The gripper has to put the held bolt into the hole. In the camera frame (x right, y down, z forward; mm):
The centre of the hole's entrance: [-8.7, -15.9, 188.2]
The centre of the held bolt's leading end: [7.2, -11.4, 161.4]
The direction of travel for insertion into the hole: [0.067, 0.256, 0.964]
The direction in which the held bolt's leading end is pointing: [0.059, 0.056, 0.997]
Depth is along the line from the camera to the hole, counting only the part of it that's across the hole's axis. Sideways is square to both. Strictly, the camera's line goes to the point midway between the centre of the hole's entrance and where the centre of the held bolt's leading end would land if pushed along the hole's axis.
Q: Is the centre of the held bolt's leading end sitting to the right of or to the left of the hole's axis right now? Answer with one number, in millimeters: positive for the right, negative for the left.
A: 15

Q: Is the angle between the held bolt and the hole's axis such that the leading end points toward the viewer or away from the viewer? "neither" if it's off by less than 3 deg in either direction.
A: Away

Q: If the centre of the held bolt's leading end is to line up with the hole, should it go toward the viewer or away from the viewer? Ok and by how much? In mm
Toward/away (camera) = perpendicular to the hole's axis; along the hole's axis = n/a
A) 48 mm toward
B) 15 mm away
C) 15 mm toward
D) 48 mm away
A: B
